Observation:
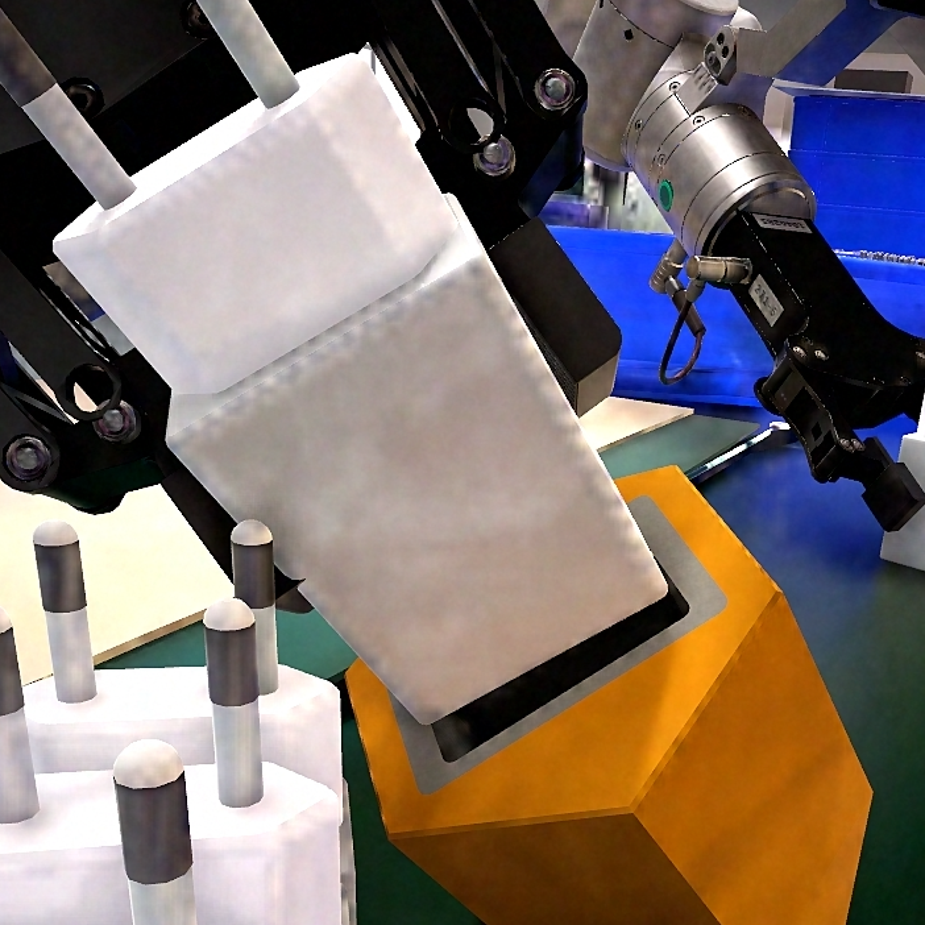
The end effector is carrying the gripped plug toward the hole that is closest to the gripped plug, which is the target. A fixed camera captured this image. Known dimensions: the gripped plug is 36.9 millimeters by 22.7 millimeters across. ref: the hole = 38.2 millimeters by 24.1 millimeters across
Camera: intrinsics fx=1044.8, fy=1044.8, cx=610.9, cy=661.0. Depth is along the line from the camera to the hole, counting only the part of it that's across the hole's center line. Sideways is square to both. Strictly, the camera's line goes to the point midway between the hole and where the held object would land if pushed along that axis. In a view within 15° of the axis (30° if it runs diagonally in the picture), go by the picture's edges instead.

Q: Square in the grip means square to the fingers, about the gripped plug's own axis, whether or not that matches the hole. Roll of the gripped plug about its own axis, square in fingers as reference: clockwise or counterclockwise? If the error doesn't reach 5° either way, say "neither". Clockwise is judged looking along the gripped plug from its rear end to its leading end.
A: Clockwise
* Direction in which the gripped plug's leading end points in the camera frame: [0.41, 0.62, 0.67]
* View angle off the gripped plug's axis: 53°
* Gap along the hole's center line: 4.2 mm

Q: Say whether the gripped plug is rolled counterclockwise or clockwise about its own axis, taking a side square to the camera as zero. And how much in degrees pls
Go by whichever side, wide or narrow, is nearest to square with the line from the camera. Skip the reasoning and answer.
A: 10° clockwise
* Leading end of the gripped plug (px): x=529, y=612

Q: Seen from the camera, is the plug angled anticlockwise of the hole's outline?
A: No

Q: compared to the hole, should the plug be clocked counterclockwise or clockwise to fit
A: counterclockwise

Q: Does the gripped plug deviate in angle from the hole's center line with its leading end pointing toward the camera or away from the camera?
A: Toward

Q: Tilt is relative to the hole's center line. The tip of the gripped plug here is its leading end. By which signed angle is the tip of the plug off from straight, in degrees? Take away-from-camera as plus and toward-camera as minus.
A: -2°
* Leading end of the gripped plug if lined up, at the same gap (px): x=527, y=616
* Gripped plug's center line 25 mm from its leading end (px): x=432, y=476
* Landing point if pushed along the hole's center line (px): x=542, y=631

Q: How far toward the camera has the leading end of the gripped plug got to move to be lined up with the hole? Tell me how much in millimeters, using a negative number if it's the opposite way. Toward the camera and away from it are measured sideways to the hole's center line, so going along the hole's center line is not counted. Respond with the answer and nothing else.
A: +0.5
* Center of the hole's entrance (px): x=541, y=635
